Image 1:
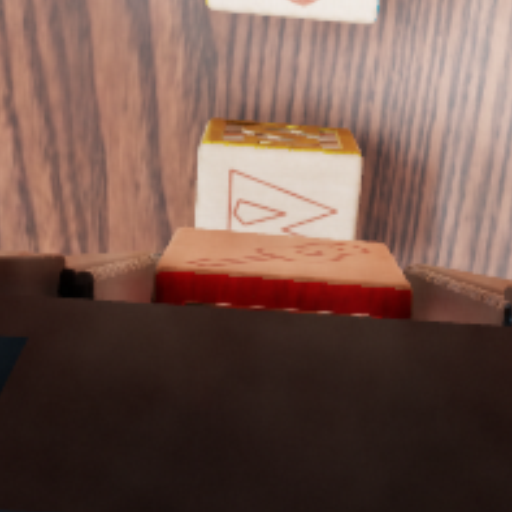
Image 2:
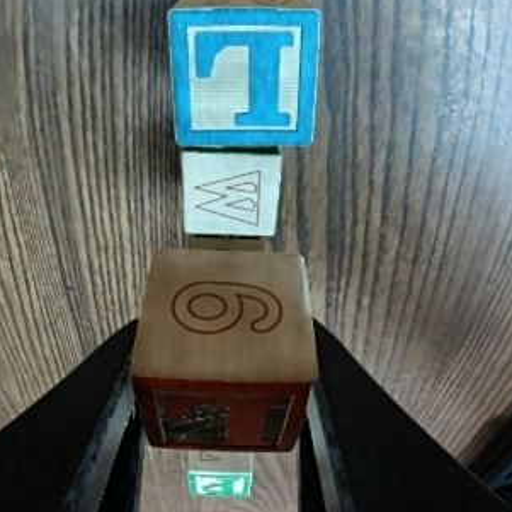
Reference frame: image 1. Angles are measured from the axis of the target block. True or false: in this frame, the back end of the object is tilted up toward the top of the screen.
True
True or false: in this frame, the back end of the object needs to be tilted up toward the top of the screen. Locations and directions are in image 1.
False
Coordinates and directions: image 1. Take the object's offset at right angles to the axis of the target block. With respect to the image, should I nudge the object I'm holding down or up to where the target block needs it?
up
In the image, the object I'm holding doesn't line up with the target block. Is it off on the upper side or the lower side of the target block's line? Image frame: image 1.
lower
